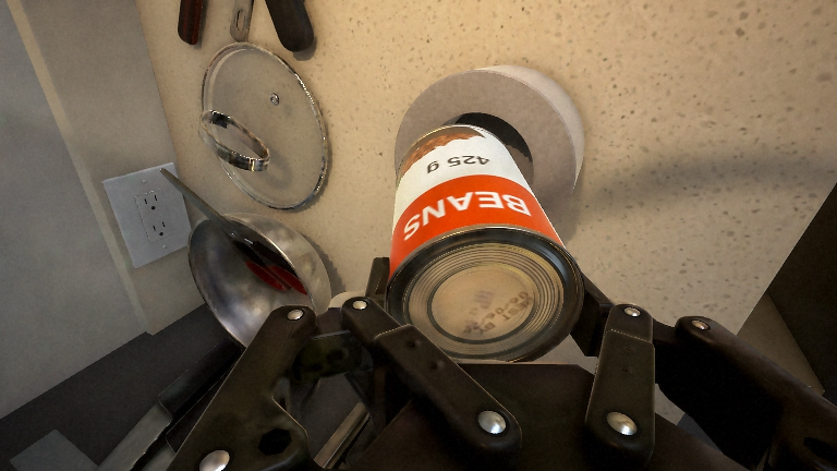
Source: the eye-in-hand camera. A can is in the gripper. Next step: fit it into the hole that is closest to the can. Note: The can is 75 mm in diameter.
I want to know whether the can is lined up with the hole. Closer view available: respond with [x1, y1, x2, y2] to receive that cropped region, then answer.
[170, 0, 580, 410]
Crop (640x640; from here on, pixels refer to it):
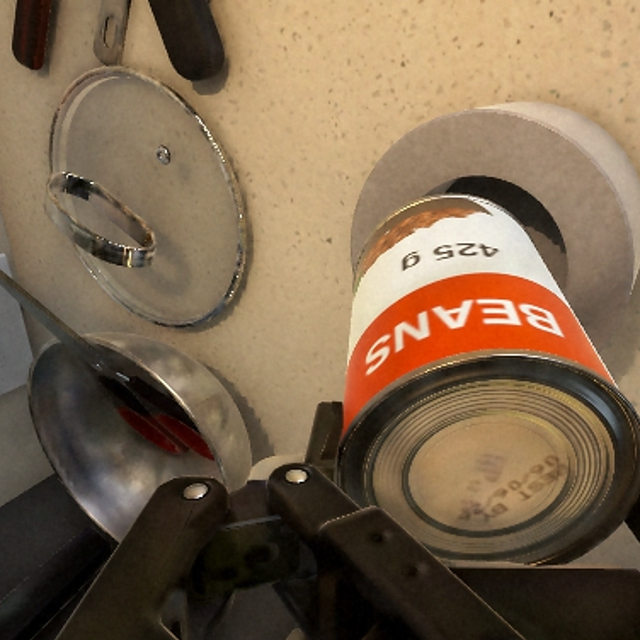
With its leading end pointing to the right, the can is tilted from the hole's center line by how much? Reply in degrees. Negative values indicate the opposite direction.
-26.4
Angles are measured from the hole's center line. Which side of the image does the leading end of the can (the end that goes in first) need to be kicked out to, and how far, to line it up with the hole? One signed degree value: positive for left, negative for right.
-26.4°
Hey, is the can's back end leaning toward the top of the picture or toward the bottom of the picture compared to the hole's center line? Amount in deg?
down, 5.9°
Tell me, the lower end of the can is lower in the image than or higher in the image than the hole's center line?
lower
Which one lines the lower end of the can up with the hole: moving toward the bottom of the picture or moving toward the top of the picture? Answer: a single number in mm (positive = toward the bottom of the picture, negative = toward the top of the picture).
-2.1
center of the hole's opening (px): [476, 268]
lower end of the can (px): [446, 286]
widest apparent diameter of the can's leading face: 188 px
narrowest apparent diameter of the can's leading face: 169 px
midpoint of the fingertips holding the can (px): [467, 421]
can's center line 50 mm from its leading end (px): [460, 351]
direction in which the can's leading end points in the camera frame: [-0.01, -0.55, 0.84]
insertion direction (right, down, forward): [0.44, -0.41, 0.80]
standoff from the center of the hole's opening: 21.9 mm
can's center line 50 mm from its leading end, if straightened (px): [392, 331]
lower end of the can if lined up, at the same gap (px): [459, 283]
